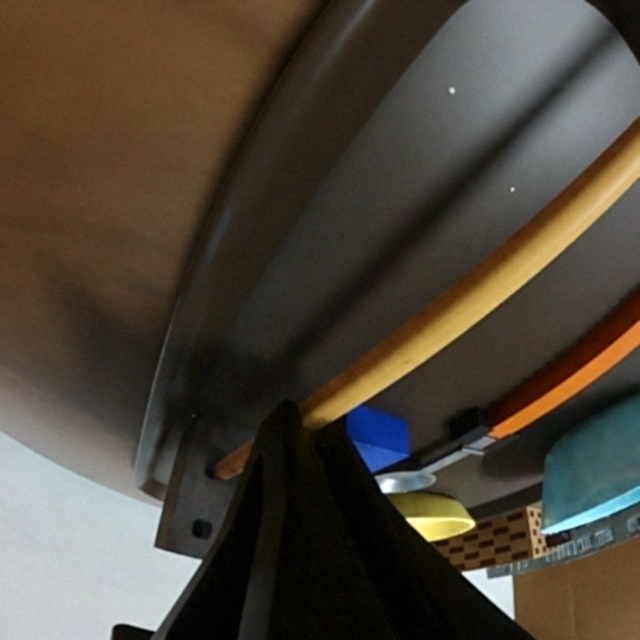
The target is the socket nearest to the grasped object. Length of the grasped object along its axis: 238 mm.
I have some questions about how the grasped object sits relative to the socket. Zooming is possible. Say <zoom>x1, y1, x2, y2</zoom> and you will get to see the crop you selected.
<zoom>150, 420, 250, 520</zoom>
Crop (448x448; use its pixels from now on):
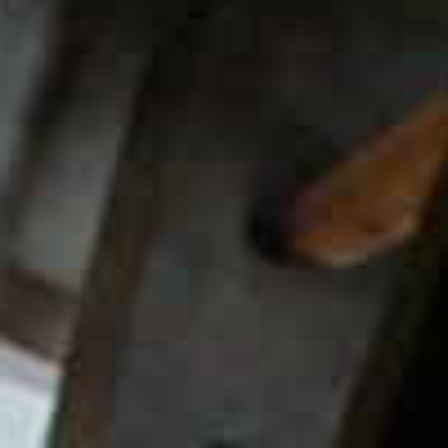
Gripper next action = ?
Shift the grasped object 3 mm left. Then guide it straight in.
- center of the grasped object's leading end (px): (324, 228)
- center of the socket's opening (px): (287, 225)
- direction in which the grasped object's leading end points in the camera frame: [-0.56, 0.57, 0.60]
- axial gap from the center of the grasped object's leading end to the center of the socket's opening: 1 mm
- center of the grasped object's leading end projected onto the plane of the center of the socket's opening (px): (322, 230)
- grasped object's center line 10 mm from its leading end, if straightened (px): (361, 207)
